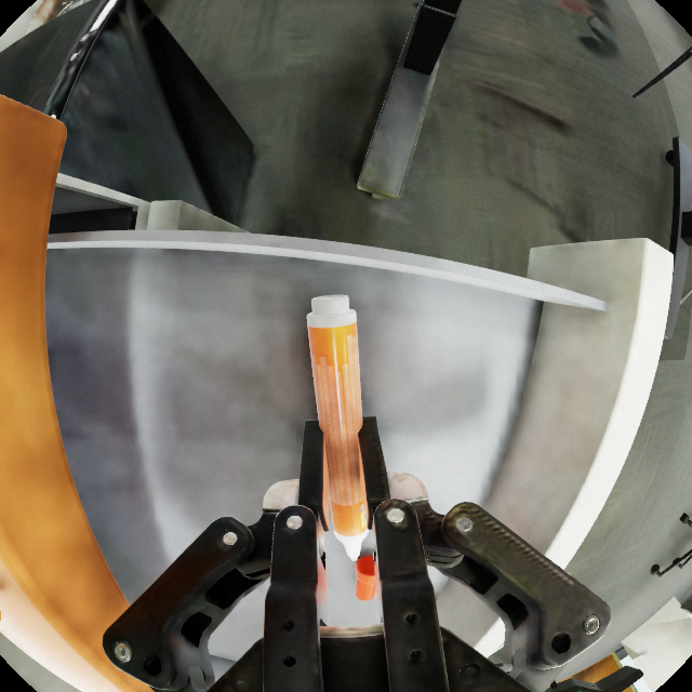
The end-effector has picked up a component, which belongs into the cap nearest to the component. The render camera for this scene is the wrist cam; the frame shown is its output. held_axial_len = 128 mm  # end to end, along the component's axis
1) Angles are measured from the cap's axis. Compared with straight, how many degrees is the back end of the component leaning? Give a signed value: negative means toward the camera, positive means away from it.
-5°
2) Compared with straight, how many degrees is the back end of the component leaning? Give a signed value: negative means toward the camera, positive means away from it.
-5°
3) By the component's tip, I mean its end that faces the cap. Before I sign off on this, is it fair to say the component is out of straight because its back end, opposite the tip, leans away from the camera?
No
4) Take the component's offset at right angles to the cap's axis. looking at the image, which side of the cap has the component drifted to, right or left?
left
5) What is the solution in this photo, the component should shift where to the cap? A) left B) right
B
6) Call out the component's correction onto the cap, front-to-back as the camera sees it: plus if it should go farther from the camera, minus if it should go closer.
-1.8 mm
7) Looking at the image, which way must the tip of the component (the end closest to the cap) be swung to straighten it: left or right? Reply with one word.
left
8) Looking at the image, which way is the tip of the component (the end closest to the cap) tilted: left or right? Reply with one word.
right
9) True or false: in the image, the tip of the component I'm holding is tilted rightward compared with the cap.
True
